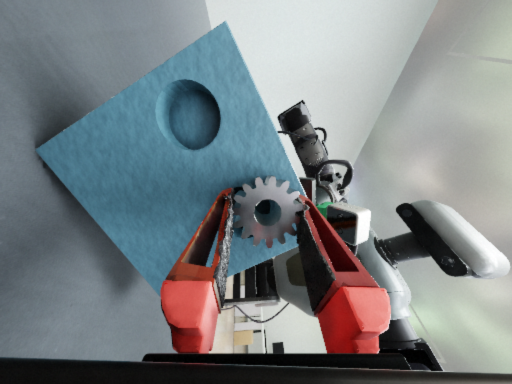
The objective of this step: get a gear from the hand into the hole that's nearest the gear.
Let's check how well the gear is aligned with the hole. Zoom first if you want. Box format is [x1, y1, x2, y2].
[180, 100, 360, 280]
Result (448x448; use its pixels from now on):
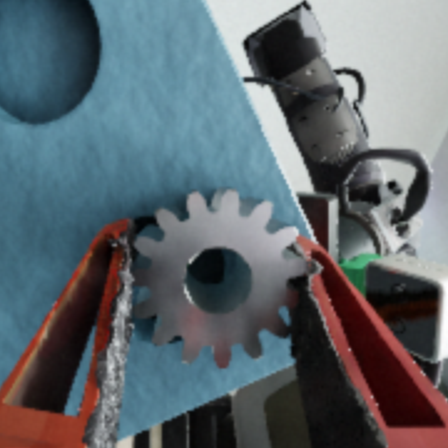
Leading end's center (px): (210, 259)
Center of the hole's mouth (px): (160, 282)
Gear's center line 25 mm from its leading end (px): (217, 280)
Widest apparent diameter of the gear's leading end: 143 px
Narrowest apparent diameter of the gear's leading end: 139 px
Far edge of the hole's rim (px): (158, 344)
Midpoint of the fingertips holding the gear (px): (210, 244)
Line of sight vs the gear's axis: 12 degrees
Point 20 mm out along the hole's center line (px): (154, 311)
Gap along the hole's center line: 3.6 mm
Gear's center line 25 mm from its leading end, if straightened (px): (216, 294)
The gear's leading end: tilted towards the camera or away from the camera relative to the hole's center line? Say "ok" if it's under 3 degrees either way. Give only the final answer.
Away
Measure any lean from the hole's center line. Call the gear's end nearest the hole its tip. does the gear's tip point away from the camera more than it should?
yes
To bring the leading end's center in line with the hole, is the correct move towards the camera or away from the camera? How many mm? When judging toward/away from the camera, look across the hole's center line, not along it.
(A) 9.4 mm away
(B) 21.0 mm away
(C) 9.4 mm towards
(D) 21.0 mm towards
A
